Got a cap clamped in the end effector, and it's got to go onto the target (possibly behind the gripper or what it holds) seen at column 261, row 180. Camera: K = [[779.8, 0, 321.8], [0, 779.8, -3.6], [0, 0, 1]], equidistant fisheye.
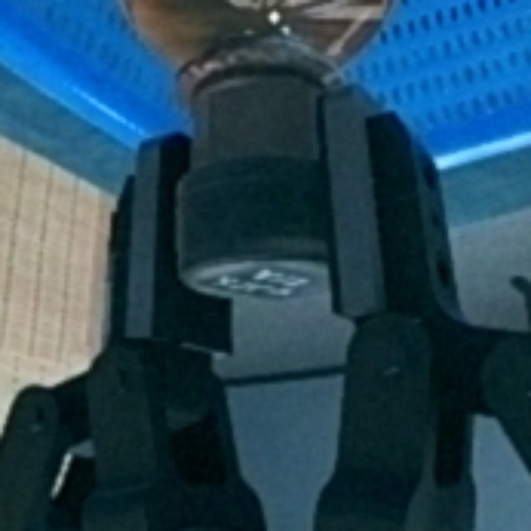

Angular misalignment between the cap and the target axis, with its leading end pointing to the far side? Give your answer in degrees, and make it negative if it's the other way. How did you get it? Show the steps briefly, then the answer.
If it were straight, the cap would be seen about 68° from end-on
It's seen about 69° from end-on
Its back end leans 69 - 68 = 1° to the far side, so its leading end points to the near side
Answer: -1
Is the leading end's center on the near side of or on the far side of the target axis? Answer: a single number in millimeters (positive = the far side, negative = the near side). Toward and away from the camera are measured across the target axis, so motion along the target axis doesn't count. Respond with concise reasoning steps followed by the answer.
Leading end at (266, 189), target at (261, 180)
Gap along the axis ≈ 3.0 mm
Pushed straight on, it lands at (265, 173)
Its miss has a component of 7.6 px to the near side
Scale that way ≈ 2.28 px/mm
Offset = 7.6 / 2.28 = 3.3 mm
Answer: -3.3
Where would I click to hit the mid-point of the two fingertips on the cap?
(269, 165)
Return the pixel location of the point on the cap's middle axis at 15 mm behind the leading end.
(268, 274)
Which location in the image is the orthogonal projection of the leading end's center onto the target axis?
(261, 196)
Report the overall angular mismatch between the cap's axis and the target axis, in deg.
1°
